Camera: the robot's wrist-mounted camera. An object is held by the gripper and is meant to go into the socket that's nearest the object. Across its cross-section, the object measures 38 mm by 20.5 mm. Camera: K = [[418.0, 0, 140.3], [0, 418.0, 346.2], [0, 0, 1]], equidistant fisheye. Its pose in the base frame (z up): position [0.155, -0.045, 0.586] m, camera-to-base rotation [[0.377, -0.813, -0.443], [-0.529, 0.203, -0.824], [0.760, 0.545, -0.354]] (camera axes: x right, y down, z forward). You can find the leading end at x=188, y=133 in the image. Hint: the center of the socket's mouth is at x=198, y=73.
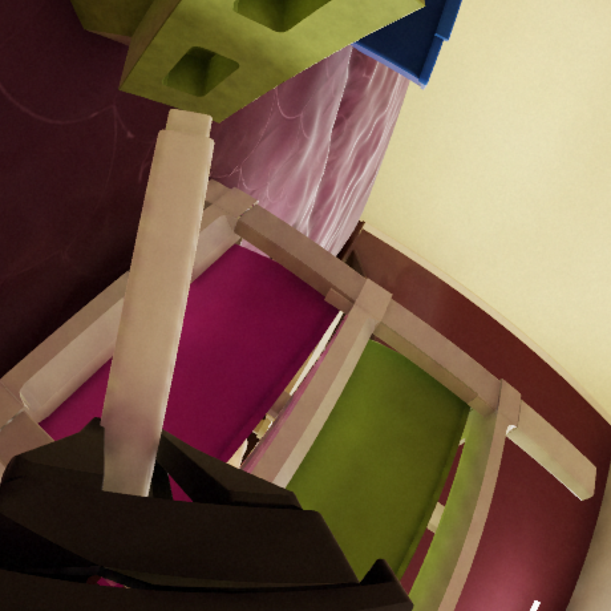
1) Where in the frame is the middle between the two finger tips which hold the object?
x=124, y=437
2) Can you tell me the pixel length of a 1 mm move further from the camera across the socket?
1.1
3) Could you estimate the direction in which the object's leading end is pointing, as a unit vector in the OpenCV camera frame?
[0.19, -0.98, 0.00]
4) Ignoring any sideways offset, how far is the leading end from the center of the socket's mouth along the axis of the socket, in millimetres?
32 mm
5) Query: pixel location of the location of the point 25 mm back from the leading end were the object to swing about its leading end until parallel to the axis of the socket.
x=177, y=189
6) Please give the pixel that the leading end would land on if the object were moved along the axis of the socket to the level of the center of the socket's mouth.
x=199, y=70
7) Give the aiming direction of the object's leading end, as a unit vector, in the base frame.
[0.87, -0.30, -0.39]
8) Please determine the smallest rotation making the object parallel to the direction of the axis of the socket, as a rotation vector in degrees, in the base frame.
[1, -3, 5]
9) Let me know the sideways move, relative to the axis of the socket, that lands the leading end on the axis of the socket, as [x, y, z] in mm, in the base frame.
[-1.2, -2.6, -1.5]
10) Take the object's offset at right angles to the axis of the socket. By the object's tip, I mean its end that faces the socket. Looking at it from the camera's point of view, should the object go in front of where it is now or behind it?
behind
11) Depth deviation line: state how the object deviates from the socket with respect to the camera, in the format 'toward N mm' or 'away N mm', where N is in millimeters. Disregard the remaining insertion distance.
toward 3 mm
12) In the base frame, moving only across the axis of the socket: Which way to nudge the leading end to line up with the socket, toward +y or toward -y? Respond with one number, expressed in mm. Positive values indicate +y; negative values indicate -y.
-3
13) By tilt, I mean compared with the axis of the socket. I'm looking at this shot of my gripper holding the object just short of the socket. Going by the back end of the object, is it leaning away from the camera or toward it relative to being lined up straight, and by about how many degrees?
Toward the camera, 6.1°
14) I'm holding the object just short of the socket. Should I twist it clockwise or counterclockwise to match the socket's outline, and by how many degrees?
Clockwise, 21.2 degrees.
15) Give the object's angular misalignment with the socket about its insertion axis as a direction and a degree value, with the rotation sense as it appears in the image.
anticlockwise 21.2 deg
